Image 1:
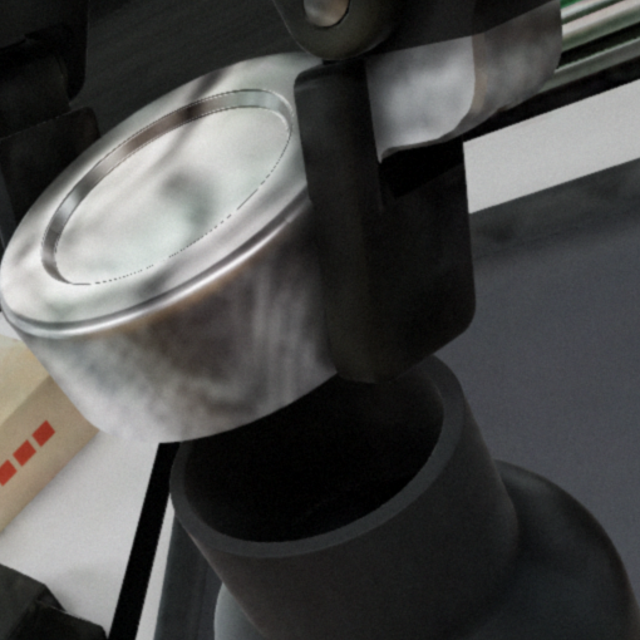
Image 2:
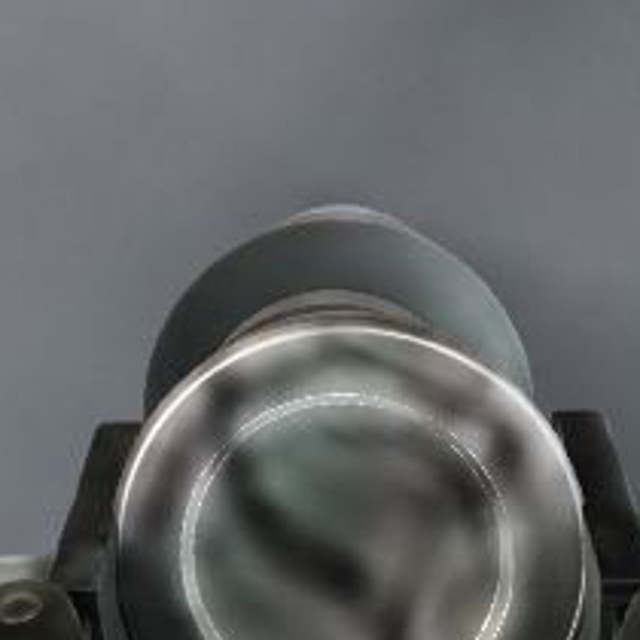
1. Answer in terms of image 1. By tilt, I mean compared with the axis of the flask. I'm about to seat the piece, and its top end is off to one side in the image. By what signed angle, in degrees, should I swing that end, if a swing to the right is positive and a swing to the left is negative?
2°

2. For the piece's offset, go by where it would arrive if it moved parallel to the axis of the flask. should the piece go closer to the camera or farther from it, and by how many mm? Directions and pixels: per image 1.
closer to the camera, 3.3 mm

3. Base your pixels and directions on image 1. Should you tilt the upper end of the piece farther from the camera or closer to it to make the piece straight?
farther

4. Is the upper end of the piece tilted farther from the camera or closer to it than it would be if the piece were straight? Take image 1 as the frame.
closer
